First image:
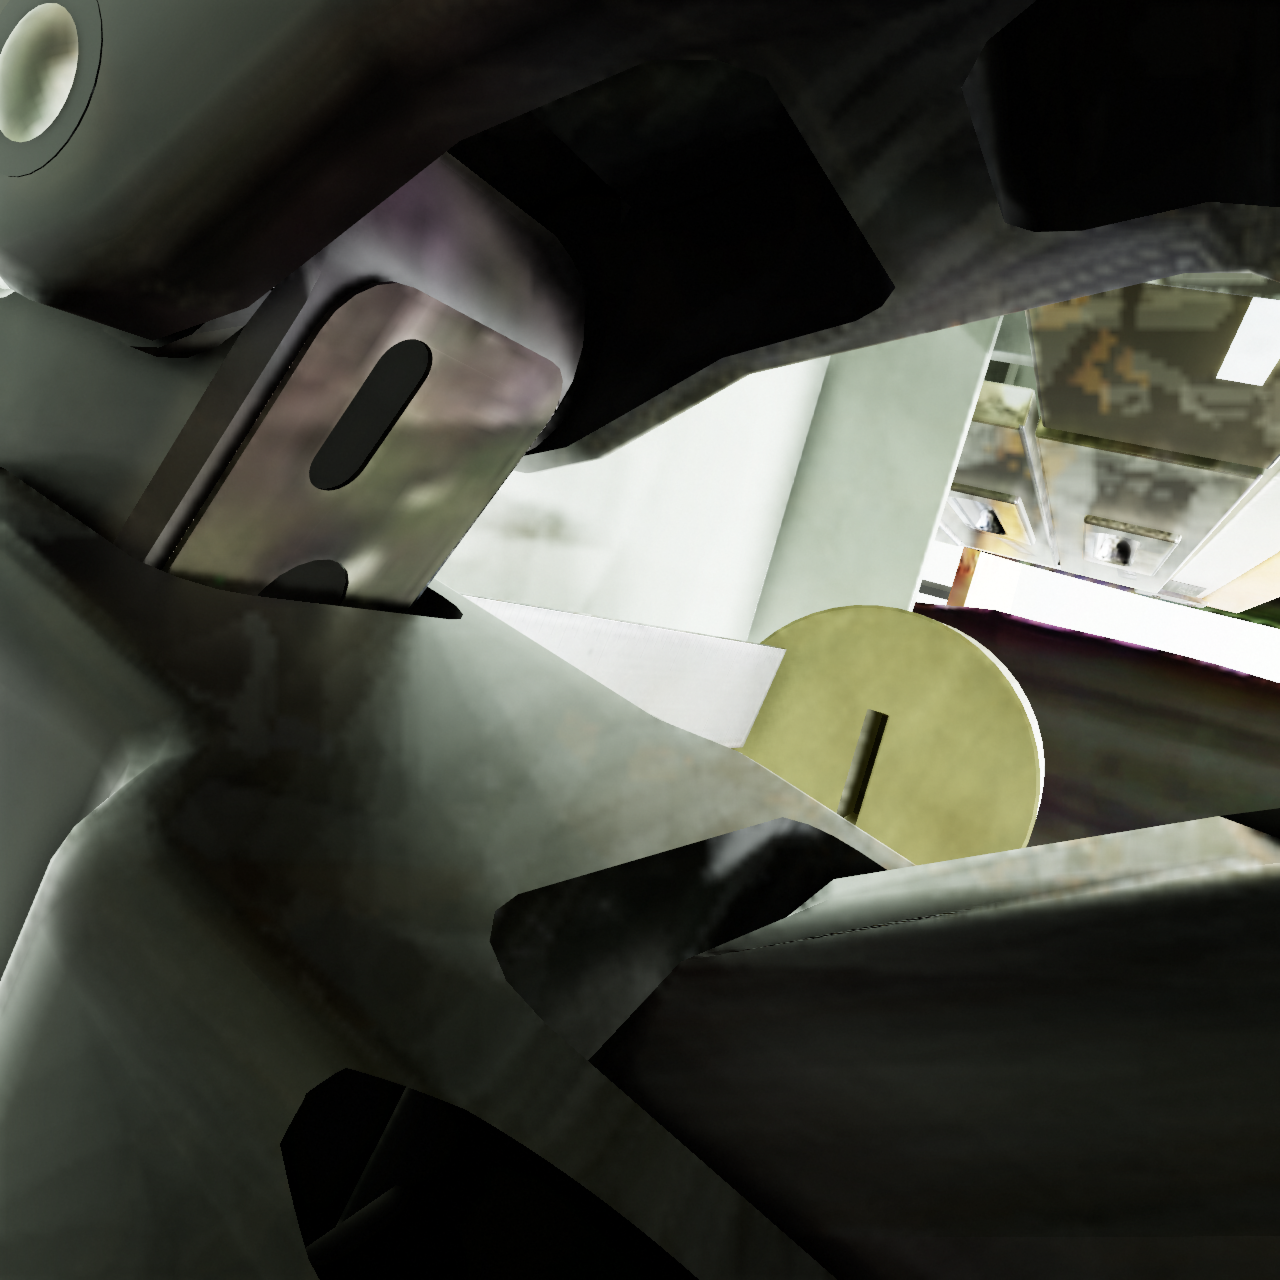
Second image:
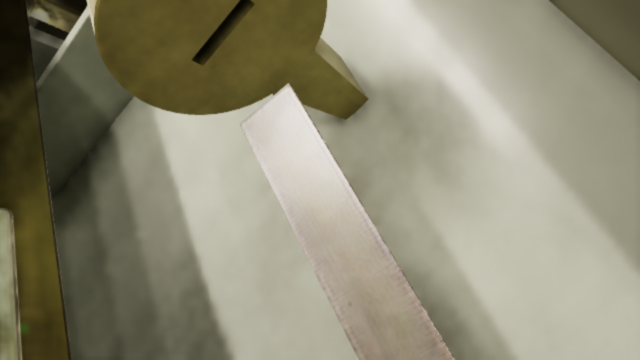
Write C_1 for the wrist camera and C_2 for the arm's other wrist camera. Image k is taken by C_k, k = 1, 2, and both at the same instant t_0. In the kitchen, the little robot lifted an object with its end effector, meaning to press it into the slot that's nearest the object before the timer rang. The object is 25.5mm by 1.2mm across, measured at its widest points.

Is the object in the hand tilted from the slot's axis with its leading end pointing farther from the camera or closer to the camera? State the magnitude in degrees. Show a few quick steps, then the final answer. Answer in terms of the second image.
If it were straight, the object would be seen about 49° from end-on
It's seen about 54° from end-on
Its tail end leans 54 - 49 = 5° farther from the camera, so its leading end points closer to the camera
Final answer: 5 deg closer

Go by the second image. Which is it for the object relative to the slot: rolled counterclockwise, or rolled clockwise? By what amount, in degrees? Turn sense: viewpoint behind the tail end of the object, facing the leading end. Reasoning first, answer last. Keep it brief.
Across its leading end, its midline runs from (240, 124) to (289, 82)
Matched to the slot, that would run from (243, 125) to (286, 81)
So it's rolled about 8° clockwise
Final answer: 8 deg clockwise

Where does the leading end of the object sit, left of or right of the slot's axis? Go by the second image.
Right

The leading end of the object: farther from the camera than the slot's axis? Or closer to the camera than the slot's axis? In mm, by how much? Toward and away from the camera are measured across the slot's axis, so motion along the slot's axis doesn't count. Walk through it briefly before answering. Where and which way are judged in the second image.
The second image: leading end at (264, 104), slot at (222, 32)
The first image: leading end at (762, 697), slot at (860, 770)
Let g be the gap along the axis, d the offset away from the second image's camera, and s the offset to the right in the second image
s ≈ 2.6 mm
In the second image it looks 29.2 mm out along the axis: 0.63 g + 0.78 d - 0.01 s = 29.2
In the first image it looks -24.4 mm across the axis (down is positive): -0.96 d + 0.29 s = -24.4
Solving: g = 13.9 mm, d = 26.2 mm
Final answer: 26.2 mm farther

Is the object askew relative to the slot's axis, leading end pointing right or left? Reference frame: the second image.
Left
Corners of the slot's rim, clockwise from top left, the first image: (867, 708), (888, 715), (853, 833), (832, 825)
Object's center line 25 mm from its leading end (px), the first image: (716, 695)
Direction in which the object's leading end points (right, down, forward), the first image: [0.50, 0.07, 0.86]
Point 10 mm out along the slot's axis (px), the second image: (230, 51)
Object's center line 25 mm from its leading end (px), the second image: (292, 155)
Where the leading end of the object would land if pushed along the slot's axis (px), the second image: (252, 79)
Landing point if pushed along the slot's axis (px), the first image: (779, 696)
